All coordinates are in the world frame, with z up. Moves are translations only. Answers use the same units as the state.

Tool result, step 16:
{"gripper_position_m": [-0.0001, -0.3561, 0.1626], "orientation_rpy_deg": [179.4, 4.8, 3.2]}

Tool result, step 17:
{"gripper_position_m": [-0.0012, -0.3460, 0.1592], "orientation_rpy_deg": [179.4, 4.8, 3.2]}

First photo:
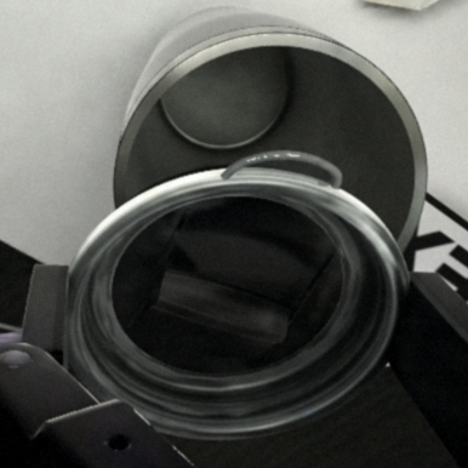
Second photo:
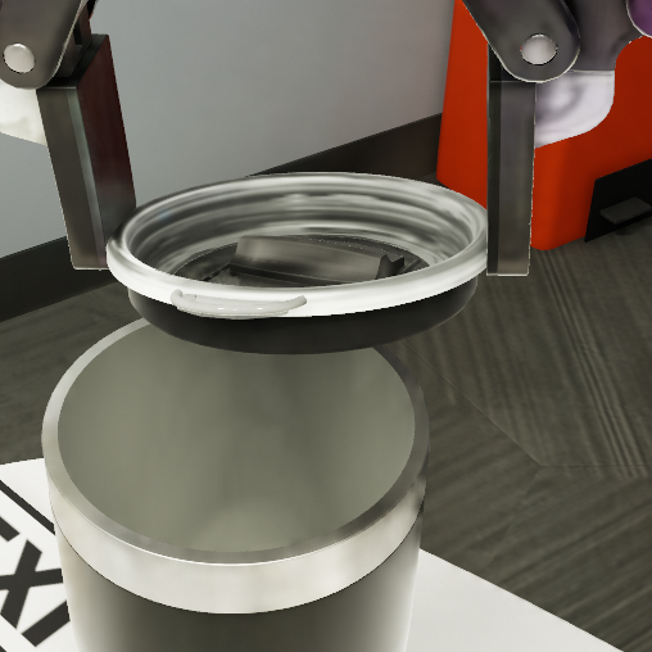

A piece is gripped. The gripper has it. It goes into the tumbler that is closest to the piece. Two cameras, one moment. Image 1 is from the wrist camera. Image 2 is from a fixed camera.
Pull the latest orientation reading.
[179.4, 4.8, 3.2]

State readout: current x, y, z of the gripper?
[-0.0012, -0.3460, 0.1592]

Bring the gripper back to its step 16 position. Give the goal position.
[-0.0001, -0.3561, 0.1626]

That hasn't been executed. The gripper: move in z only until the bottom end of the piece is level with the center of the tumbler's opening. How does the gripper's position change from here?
[0.0000, 0.0000, -0.0179]
